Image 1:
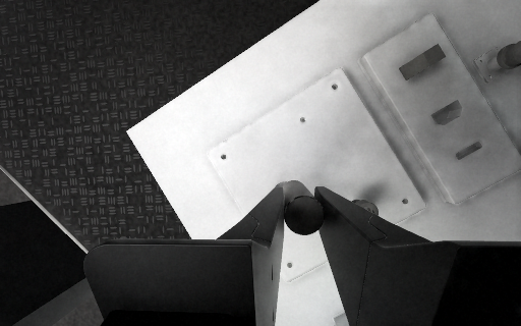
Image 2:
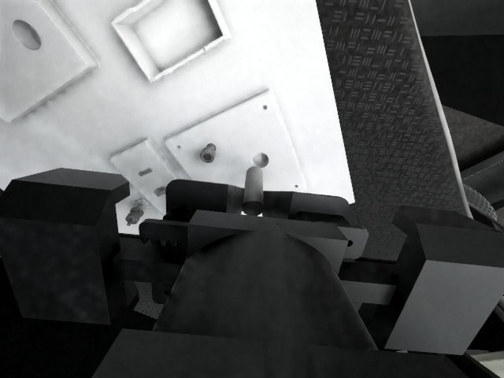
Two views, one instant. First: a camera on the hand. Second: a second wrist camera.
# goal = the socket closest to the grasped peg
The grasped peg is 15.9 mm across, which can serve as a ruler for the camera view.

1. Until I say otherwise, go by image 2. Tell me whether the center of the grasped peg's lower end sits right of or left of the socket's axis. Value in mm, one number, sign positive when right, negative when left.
-5.2
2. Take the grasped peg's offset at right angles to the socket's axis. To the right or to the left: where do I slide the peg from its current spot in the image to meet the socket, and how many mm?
To the right, 5.2 mm
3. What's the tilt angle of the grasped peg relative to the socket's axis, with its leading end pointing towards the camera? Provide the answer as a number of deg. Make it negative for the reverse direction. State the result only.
0
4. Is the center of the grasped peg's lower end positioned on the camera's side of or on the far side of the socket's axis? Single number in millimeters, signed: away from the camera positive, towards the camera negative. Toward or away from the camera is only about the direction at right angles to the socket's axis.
3.5
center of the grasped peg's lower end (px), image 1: (293, 193)
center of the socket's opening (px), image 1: (285, 194)
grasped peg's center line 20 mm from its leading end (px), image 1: (297, 200)
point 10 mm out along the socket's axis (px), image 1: (285, 196)
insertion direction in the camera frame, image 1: [0.08, -0.05, 1.00]
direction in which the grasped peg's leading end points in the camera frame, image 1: [0.07, -0.05, 1.00]
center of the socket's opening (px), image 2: (259, 160)
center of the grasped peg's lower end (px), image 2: (254, 173)
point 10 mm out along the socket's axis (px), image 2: (260, 165)
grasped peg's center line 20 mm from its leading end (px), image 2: (253, 186)
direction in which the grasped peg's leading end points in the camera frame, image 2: [0.04, -0.60, 0.80]
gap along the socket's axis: 18.5 mm
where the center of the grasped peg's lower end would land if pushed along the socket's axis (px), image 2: (254, 163)
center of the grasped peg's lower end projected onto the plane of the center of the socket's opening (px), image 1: (292, 188)
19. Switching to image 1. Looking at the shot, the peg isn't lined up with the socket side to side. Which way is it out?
Right
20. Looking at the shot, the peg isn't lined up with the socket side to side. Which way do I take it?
Left
